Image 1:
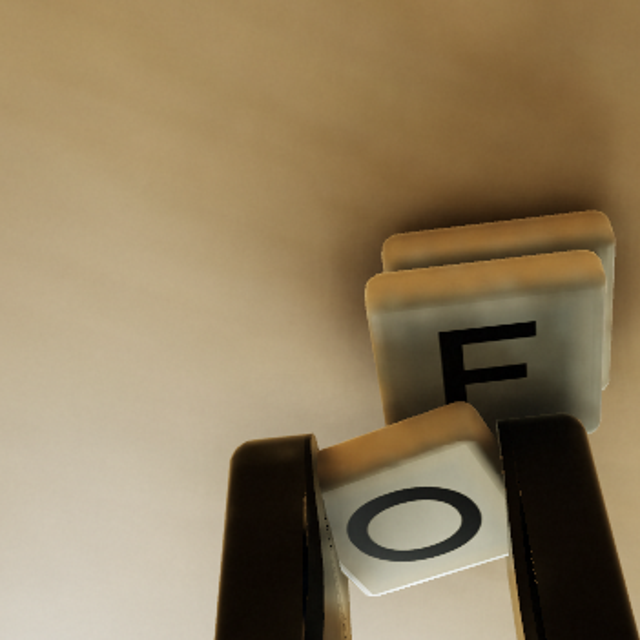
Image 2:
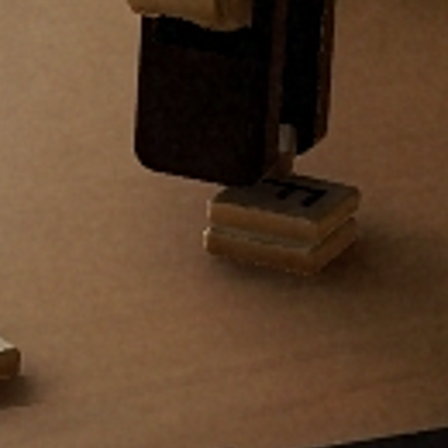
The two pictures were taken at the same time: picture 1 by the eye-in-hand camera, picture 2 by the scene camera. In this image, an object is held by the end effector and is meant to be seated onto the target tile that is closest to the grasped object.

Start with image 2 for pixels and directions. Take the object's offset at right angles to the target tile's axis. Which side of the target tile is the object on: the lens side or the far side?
the far side
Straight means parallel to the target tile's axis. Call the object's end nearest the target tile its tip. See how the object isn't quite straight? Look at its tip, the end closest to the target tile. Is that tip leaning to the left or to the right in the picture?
Right
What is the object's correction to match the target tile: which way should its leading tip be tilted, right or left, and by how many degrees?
Left, 2 degrees
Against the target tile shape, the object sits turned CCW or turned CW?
CCW
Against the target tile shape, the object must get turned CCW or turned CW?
CW
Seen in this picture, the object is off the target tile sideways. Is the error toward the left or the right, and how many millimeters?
Toward the left, 8 mm
